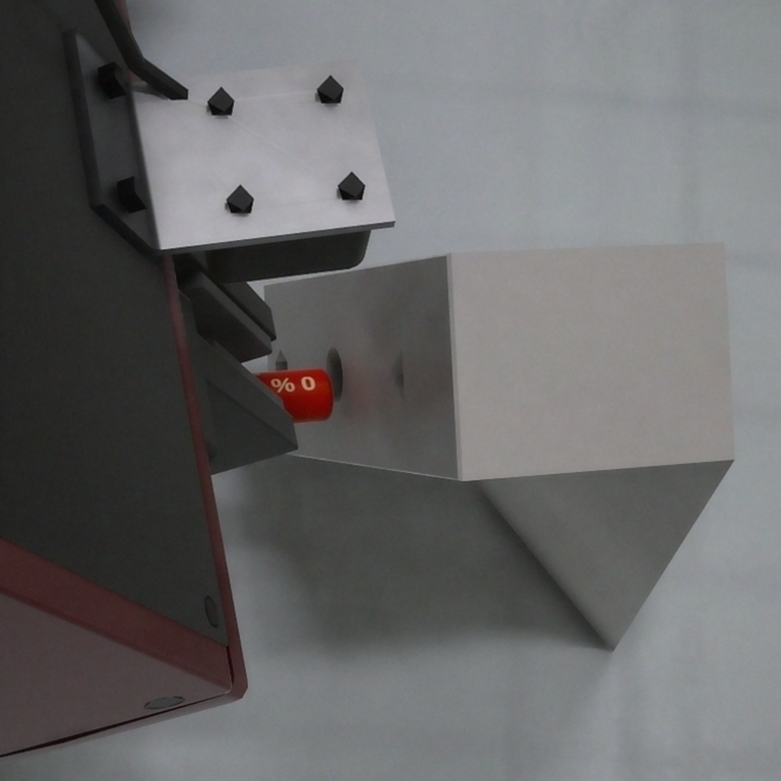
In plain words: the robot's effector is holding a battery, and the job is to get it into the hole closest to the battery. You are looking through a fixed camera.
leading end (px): (327,394)
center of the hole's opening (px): (334,375)
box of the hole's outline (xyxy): [326, 346, 342, 403]
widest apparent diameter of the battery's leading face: 54 px
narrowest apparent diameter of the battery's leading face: 17 px
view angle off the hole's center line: 73 degrees
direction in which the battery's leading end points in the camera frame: [0.94, -0.07, 0.34]
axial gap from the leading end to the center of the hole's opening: 2 mm
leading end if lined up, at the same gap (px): (323,375)
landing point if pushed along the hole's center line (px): (338,393)
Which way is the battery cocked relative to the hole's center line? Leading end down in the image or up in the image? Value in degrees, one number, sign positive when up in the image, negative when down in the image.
1
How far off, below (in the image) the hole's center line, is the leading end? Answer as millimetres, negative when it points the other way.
4
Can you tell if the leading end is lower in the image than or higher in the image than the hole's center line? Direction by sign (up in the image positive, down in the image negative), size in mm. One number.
-4
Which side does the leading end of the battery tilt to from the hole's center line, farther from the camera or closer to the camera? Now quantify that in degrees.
farther, 1 degree
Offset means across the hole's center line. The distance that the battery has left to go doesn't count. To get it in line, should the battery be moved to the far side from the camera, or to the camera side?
To the far side from the camera, 2 mm.
